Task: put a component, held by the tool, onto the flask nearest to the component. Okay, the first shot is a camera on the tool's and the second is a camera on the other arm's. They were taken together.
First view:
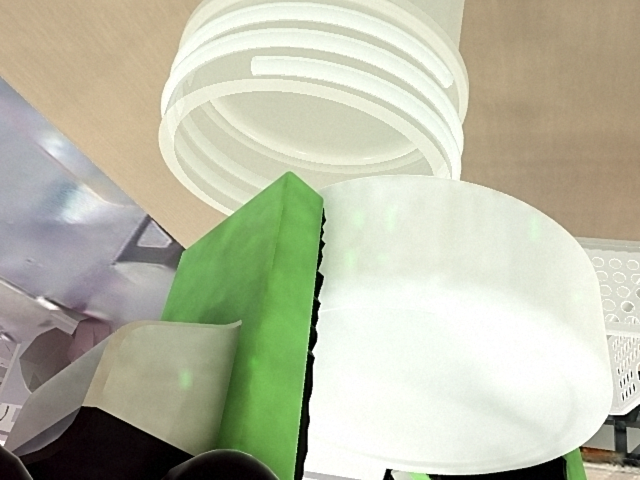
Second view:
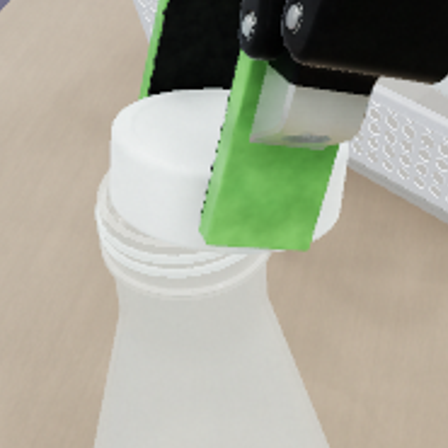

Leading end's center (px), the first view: (414, 296)
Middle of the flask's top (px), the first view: (302, 176)
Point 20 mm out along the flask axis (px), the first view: (276, 295)
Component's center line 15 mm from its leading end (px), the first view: (405, 379)
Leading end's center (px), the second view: (224, 198)
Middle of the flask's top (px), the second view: (183, 188)
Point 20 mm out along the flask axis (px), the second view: (177, 125)
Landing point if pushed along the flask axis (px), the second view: (227, 237)
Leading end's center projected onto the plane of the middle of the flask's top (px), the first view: (422, 228)
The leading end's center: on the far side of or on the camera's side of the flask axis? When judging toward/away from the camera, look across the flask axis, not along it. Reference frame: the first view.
Far side
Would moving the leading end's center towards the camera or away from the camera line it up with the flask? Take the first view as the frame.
Towards
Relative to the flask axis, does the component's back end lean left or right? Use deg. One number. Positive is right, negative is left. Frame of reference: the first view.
-1
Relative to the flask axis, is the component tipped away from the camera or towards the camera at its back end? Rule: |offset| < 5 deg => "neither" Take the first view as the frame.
Towards
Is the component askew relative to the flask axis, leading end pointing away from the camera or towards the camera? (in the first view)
Away
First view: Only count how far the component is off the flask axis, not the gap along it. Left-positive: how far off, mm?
-20.4 mm
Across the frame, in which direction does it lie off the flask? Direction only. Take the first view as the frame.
right
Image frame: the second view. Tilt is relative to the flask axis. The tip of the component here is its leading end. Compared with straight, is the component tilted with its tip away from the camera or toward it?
It's tilted with its tip toward the camera.
